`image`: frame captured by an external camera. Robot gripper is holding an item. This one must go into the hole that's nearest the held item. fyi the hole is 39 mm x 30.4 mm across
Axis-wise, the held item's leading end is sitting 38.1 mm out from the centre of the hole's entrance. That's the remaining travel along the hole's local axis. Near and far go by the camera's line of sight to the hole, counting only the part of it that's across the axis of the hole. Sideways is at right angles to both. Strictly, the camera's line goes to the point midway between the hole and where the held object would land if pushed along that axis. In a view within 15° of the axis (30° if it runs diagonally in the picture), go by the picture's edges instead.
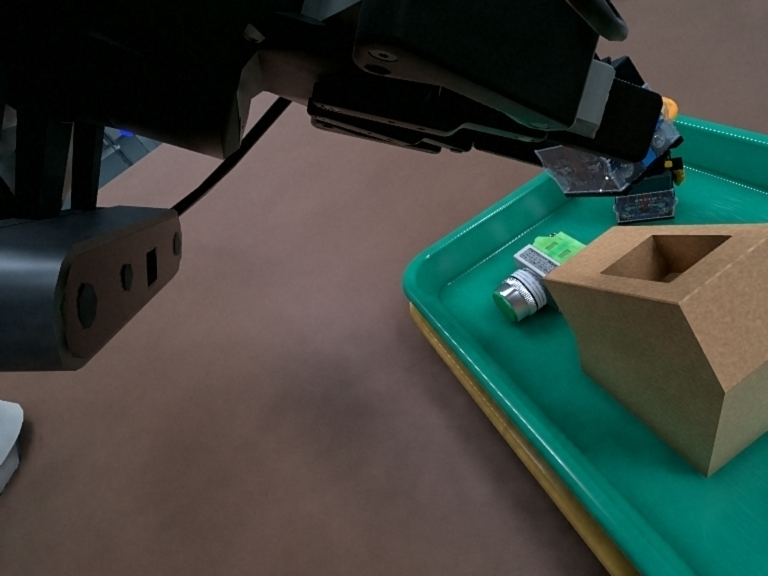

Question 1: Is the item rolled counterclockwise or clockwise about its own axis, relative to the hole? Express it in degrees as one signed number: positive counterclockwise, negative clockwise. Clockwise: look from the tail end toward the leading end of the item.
-1

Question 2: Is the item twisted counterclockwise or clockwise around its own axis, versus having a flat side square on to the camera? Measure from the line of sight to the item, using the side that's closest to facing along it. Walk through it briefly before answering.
Across its leading end, its midline runs from (593, 197) to (646, 146)
Square to the camera, that would run from (585, 193) to (658, 148)
So it's rolled about 33° counterclockwise
So: counterclockwise

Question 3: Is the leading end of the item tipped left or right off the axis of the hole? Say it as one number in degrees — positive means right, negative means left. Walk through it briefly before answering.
Leading end at (620, 172)
10 mm back along its center line: (606, 151)
If it were straight, that would be at (608, 149)
The difference has a component of 2.7 px left
At about 3.06 px/mm, that's 2.7 / 3.06 = 0.9 mm
Its tail end leans asin(0.9 / 10) = 5° that way, so its leading end points right
So: +5

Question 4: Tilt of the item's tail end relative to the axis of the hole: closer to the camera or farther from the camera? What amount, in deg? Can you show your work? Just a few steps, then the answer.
Leading end at (620, 172)
10 mm back along its center line: (606, 151)
If it were straight, that would be at (608, 149)
The difference has a component of 0.7 px closer to the camera
At about 0.52 px/mm, that's 0.7 / 0.52 = 1.3 mm
Its tail end leans asin(1.3 / 10) = 7° that way, so its leading end points farther from the camera
So: closer, 7 degrees

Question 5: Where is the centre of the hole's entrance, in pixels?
(659, 256)

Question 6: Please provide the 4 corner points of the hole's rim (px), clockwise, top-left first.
(598, 273), (652, 234), (733, 235), (669, 283)

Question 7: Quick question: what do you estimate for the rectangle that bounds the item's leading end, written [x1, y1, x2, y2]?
[566, 140, 684, 198]

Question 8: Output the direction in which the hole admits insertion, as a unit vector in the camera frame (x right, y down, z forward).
[0.55, 0.81, 0.20]

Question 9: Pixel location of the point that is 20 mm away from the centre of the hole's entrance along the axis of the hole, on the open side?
(637, 214)

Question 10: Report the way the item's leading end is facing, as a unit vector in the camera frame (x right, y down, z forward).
[0.66, 0.71, 0.27]

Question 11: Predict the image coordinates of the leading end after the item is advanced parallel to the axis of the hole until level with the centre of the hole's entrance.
(662, 254)
